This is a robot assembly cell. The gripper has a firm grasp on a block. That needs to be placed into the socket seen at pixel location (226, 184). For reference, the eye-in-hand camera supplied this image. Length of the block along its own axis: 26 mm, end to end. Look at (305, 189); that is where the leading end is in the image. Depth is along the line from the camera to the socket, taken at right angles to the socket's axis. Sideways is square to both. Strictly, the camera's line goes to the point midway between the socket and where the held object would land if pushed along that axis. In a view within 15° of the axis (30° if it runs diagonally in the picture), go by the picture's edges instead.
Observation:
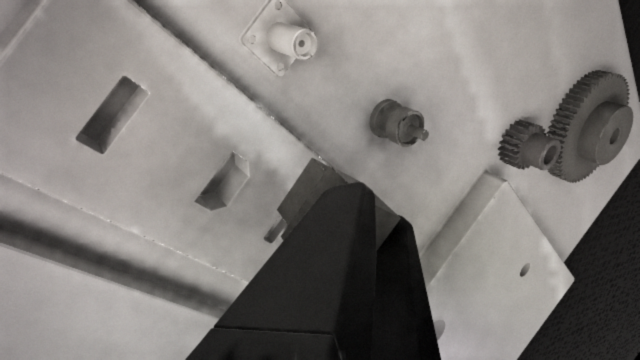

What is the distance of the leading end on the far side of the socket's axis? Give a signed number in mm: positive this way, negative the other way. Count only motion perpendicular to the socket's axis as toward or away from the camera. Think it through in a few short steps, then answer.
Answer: Leading end at (305, 189), socket at (226, 184)
Gap along the axis ≈ 27.9 mm
Pushed straight in, it lands at (258, 153)
Its miss has a component of 3.2 px farther from the camera
Scale that way ≈ 2.79 px/mm
Offset = 3.2 / 2.79 = 1.1 mm
So: 1.1
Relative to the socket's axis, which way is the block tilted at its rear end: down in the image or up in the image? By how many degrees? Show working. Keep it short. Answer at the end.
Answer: Leading end at (305, 189)
10 mm back along its center line: (322, 209)
If it were straight, that would be at (326, 205)
The difference has a component of 5.5 px down in the image
At about 4.12 px/mm, that's 5.5 / 4.12 = 1.3 mm
Its rear end leans asin(1.3 / 10) = 7° that way, so its leading end points up in the image
So: 7° down
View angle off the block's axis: 39°
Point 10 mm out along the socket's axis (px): (239, 197)
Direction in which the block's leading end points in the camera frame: [-0.43, -0.47, 0.77]
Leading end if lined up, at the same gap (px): (267, 226)
